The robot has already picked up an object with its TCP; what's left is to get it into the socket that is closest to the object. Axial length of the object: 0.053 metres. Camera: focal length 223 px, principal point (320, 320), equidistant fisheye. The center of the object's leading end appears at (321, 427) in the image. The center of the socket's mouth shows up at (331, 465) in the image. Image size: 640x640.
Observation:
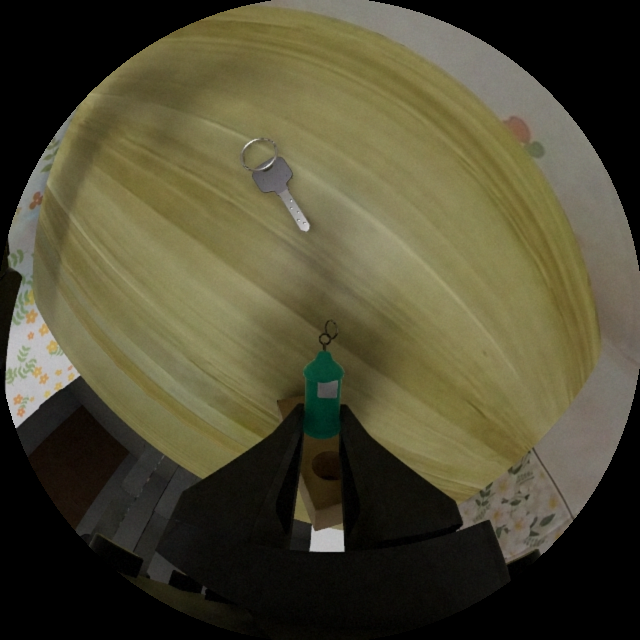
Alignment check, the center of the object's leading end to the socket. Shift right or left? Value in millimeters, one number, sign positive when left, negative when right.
-6.6
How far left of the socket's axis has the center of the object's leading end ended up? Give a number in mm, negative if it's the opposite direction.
6.6
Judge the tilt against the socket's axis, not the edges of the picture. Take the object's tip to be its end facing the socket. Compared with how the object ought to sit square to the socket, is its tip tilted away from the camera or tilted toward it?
Toward it
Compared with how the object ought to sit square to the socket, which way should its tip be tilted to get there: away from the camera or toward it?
Away from the camera
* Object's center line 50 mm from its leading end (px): (325, 327)
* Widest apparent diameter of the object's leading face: 39 px
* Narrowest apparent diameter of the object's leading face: 23 px
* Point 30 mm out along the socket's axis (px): (334, 433)
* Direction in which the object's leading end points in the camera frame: [-0.03, 0.98, 0.18]
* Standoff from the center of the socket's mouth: 34.8 mm
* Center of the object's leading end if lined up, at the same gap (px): (335, 427)
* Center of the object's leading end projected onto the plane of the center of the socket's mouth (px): (319, 465)
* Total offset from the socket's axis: 6.7 mm
